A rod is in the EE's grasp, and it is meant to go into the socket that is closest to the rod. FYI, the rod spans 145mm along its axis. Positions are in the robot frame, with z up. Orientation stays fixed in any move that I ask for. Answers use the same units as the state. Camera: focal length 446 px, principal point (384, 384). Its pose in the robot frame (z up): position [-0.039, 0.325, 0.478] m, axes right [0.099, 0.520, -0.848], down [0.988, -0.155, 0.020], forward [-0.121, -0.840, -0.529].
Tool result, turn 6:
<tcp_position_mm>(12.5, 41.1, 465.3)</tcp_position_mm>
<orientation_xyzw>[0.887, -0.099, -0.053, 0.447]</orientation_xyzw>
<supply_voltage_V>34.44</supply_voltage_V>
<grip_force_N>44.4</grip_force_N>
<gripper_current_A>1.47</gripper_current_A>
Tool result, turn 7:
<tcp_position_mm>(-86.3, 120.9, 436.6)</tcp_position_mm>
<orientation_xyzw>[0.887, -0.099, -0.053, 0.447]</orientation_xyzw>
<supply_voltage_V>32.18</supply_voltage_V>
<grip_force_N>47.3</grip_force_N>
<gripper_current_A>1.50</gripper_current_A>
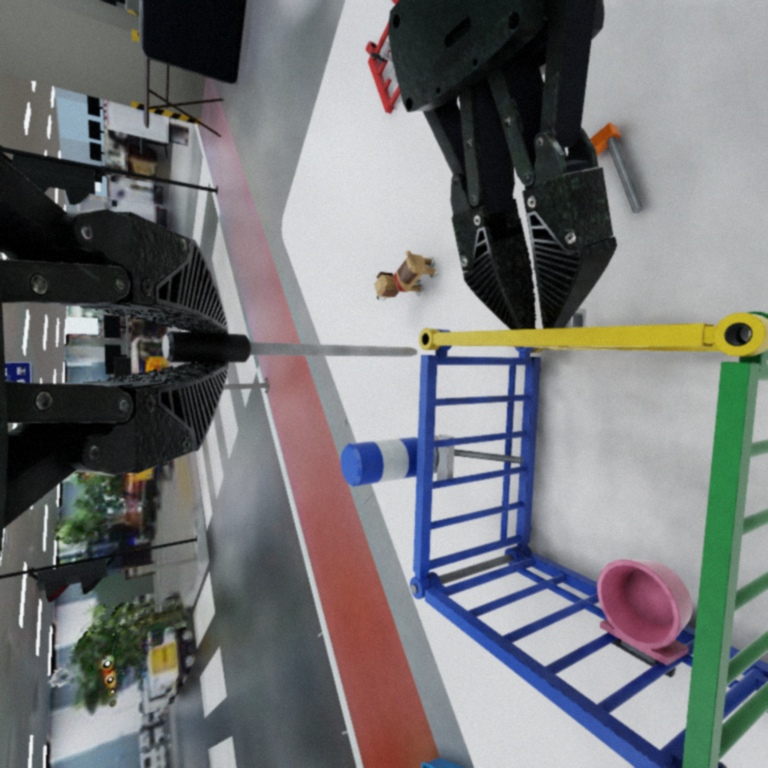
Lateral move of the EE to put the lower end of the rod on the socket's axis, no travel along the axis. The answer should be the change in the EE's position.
(-8.5, 0.4, 0.0)

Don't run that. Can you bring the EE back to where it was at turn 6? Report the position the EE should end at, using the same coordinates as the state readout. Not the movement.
(12.5, 41.1, 465.3)

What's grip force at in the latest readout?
47.3 N
